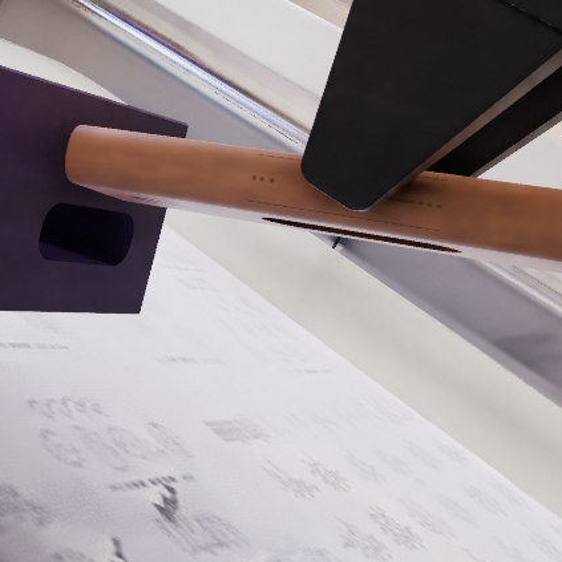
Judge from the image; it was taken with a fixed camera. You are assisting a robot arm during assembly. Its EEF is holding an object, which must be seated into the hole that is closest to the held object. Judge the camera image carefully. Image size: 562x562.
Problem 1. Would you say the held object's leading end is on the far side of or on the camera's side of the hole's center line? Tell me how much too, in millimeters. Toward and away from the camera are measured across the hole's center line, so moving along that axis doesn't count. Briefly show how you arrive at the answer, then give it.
Leading end at (104, 164), hole at (89, 235)
Gap along the axis ≈ 4.0 mm
Pushed straight in, it lands at (85, 159)
Its miss has a component of 24.7 px towards the camera
Scale that way ≈ 3.16 px/mm
Offset = 24.7 / 3.16 = 7.8 mm
So: 7.8 mm to the camera's side
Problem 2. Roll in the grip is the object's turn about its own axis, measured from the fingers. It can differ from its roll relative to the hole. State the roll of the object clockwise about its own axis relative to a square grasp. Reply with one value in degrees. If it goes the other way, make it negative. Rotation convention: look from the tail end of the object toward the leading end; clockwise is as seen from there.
5
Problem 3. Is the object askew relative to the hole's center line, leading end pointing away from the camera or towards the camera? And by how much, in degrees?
7° towards
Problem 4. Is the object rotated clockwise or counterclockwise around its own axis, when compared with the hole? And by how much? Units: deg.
4° clockwise
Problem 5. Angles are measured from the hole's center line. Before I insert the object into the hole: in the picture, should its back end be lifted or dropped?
Dropped
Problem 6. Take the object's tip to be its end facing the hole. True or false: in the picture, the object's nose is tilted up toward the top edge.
False
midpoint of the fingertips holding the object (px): (359, 204)
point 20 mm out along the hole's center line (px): (183, 265)
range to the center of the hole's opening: 20.3 cm
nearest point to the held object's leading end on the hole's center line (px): (107, 241)
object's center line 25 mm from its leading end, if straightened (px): (231, 198)
